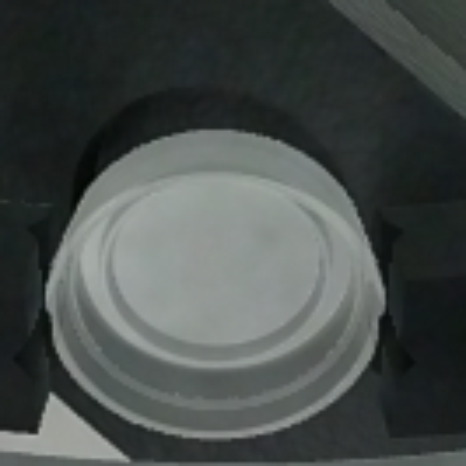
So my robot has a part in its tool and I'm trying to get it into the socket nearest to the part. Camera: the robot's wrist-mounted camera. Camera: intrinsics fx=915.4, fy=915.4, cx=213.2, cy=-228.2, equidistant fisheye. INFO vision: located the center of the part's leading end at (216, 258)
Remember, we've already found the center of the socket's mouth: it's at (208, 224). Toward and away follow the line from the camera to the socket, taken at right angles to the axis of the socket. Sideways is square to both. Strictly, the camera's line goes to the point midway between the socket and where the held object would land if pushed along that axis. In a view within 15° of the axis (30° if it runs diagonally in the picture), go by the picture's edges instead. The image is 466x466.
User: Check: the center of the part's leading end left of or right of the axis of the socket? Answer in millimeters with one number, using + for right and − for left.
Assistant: 2.8
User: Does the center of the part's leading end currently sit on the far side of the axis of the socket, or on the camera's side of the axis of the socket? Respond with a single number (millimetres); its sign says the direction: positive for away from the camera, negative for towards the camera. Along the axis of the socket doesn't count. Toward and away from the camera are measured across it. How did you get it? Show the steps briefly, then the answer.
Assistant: Leading end at (216, 258), socket at (208, 224)
Gap along the axis ≈ 4.3 mm
Pushed straight in, it lands at (226, 242)
Its miss has a component of 5.3 px away from the camera
Scale that way ≈ 7.79 px/mm
Offset = 5.3 / 7.79 = 0.7 mm
So: 0.7
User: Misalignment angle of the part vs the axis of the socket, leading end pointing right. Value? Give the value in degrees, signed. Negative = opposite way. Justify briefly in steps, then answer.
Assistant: Leading end at (216, 258)
10 mm back along its center line: (215, 308)
If it were straight, that would be at (188, 300)
The difference has a component of 26.4 px right
At about 10.31 px/mm, that's 26.4 / 10.31 = 2.6 mm
Its tail end leans asin(2.6 / 10) = 15° that way, so its leading end points left
So: -15
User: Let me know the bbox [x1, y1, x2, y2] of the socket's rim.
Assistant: [72, 86, 356, 347]
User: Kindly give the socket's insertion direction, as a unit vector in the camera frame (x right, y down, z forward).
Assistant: [0.26, 0.08, 0.96]
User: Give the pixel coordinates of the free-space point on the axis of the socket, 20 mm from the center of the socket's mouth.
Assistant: (148, 306)
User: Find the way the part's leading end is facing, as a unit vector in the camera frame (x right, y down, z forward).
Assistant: [0.01, 0.00, 1.00]
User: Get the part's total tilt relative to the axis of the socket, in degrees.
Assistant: 15 degrees
